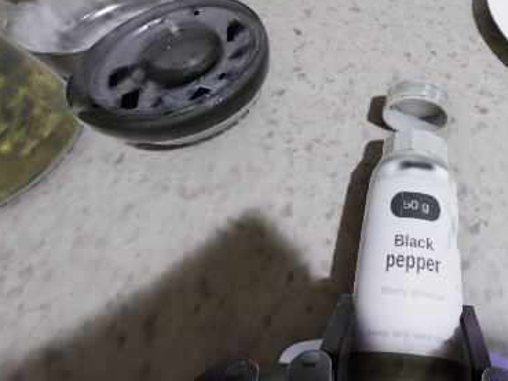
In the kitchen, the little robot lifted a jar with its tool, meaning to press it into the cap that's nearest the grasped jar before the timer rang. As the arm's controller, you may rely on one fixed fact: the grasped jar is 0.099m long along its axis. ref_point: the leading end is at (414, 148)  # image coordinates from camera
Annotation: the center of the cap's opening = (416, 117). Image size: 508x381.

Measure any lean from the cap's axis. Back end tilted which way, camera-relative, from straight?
Toward the camera.
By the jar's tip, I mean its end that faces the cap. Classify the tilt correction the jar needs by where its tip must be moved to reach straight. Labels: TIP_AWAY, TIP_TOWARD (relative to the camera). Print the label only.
TIP_TOWARD
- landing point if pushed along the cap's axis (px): (416, 117)
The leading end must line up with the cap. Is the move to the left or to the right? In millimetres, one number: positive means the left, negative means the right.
+0.4
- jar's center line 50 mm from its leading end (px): (410, 244)
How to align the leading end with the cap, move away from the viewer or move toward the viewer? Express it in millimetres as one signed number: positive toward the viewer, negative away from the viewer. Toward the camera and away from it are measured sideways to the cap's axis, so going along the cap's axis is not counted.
+0.2
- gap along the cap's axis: 20.8 mm
